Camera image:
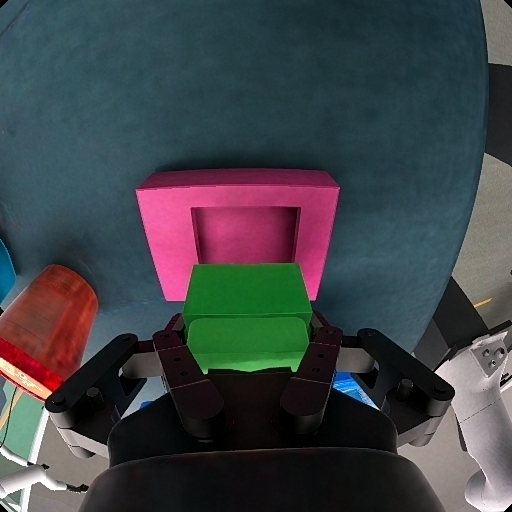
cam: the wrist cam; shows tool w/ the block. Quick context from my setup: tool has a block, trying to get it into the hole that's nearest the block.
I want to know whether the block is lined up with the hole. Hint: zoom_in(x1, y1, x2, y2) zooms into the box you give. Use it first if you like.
zoom_in(150, 170, 410, 430)
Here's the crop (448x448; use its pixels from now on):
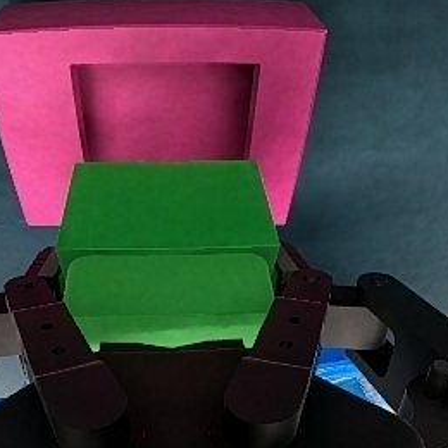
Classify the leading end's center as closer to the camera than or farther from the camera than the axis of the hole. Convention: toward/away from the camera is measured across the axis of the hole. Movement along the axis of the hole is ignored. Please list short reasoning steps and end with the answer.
Leading end at (166, 224), hole at (165, 140)
Gap along the axis ≈ 24.0 mm
Pushed straight in, it lands at (166, 182)
Its miss has a component of 41.5 px farther from the camera
Scale that way ≈ 1.91 px/mm
Offset = 41.5 / 1.91 = 21.7 mm
Answer: Farther
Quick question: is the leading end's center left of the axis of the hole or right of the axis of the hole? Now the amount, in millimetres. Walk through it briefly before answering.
Leading end at (166, 224), hole at (165, 140)
Gap along the axis ≈ 24.0 mm
Pushed straight in, it lands at (166, 182)
Its miss has a component of 1.6 px right
Scale that way ≈ 2.46 px/mm
Offset = 1.6 / 2.46 = 0.7 mm
Answer: 0.7 mm right
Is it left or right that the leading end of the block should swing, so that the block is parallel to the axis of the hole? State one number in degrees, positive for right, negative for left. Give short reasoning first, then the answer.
Leading end at (166, 224)
30 mm back along its center line: (168, 289)
If it were straight, that would be at (166, 289)
The difference has a component of 1.6 px right
At about 3.0 px/mm, that's 1.6 / 3.0 = 0.5 mm
Its tail end leans asin(0.5 / 30) = 1° that way, so its leading end points left
Answer: 1
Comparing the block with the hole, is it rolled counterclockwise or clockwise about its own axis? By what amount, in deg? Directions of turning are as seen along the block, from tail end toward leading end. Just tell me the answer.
0°
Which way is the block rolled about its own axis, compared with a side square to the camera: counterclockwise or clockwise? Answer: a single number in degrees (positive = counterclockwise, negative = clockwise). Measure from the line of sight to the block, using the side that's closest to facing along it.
0
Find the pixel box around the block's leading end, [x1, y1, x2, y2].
[73, 160, 257, 271]
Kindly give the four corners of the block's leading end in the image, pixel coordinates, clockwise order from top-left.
(73, 162), (257, 160), (238, 269), (96, 271)
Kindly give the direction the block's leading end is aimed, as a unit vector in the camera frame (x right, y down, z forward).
[-0.04, -0.61, 0.79]
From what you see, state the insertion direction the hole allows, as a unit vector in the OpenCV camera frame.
[-0.02, -0.60, 0.80]
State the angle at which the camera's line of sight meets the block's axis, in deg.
48
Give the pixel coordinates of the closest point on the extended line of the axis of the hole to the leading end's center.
(165, 181)
